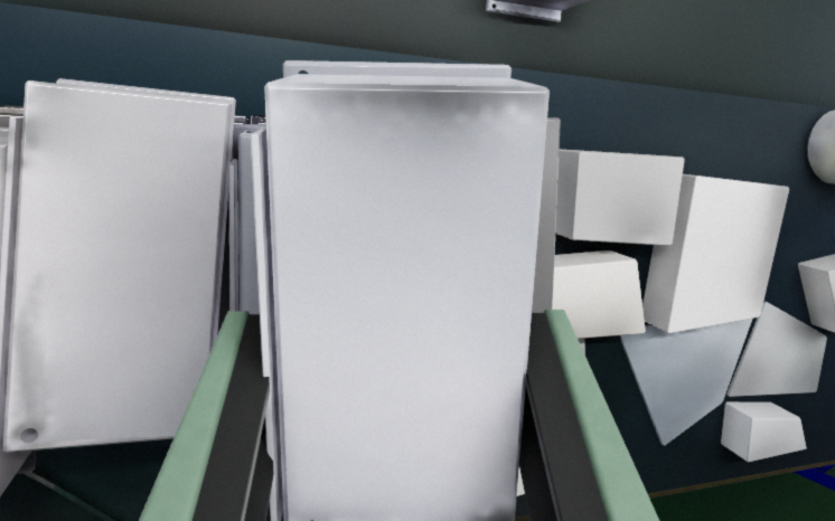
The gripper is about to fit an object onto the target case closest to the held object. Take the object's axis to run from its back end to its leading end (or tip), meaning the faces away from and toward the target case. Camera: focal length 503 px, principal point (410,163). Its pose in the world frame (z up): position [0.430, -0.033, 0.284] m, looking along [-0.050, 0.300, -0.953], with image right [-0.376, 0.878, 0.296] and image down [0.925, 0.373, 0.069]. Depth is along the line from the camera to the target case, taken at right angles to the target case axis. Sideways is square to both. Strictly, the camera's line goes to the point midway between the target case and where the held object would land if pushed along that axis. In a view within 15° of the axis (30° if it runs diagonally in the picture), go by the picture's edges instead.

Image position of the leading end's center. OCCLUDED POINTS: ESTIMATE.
(395,279)
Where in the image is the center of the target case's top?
(320,295)
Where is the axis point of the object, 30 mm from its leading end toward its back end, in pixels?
(397,345)
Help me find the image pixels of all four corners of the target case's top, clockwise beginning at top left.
(226,134), (405,135), (401,435), (229,465)
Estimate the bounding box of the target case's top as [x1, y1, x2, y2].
[226, 134, 405, 465]
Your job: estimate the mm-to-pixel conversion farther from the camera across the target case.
3.0
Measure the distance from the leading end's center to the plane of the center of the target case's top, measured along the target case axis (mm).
31.5 mm
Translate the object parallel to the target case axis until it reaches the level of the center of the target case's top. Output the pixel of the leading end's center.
(368,250)
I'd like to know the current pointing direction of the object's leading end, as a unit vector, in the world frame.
[-0.24, 0.17, -0.96]
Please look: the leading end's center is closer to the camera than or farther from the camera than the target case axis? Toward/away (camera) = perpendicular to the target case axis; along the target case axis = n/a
closer
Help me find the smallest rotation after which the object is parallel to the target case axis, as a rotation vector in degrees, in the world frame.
[-10, -14, 0]
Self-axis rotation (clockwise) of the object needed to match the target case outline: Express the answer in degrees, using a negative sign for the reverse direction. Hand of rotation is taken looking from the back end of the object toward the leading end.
1
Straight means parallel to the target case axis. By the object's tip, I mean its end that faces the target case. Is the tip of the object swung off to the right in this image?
Yes.
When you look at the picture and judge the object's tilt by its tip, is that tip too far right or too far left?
The tip is too far right.
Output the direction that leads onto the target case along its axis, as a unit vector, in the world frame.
[0.00, 0.00, -1.00]
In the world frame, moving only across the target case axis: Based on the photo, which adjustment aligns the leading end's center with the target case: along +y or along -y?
-y
